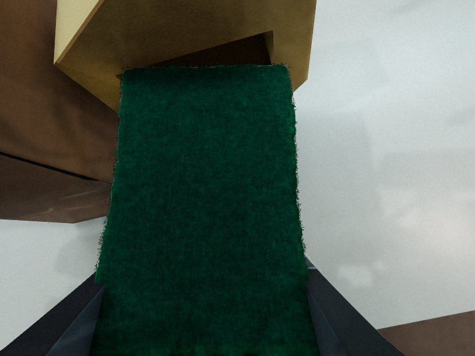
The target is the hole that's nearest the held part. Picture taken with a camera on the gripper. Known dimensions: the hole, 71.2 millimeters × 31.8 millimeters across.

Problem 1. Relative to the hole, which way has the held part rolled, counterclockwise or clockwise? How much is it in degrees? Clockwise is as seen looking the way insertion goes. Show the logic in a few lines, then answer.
Across its leading end, its midline runs from (134,84) to (283,81)
Matched to the hole, that would run from (139,92) to (284,72)
So it's rolled about 11° clockwise
Answer: Clockwise, 11 deg
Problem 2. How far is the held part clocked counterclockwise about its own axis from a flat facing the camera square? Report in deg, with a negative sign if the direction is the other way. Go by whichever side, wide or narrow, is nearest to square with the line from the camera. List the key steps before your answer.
Across its leading end, its midline runs from (134,84) to (283,81)
Square to the camera, that would run from (131,80) to (281,85)
So it's rolled about 6° counterclockwise
Answer: +6
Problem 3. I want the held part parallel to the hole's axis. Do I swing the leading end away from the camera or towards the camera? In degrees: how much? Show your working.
If it were straight, the held part would be seen about 56° from end-on
It's seen about 55° from end-on
Its tail end leans 56 - 55 = 1° towards the camera, so its leading end points away from the camera
Answer: Towards, 1 deg
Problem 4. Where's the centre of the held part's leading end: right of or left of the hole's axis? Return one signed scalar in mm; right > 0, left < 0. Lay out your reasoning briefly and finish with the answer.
Leading end at (208,83), hole at (201,74)
Gap along the axis ≈ 7.7 mm
Pushed straight in, it lands at (206,69)
Its miss has a component of 5.4 px right
Scale that way ≈ 2.11 px/mm
Offset = 5.4 / 2.11 = 2.6 mm
Answer: +2.6
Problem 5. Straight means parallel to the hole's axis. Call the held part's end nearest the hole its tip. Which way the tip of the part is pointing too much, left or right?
It points too much to the right.
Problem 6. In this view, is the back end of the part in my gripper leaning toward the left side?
Yes
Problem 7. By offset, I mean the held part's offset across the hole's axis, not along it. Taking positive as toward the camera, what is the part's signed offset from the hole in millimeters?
+3.2 mm
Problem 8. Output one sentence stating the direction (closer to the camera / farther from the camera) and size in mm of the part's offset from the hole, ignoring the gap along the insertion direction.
The part is 3.2 mm closer to the camera.
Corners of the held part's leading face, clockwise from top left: (121,63), (289,59), (278,99), (144,101)
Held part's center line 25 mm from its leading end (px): (207,132)
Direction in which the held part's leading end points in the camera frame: [-0.01, -0.93, 0.37]
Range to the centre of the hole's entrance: 13.8 cm
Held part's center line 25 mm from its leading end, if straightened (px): (216,132)
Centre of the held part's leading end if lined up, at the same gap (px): (203,87)
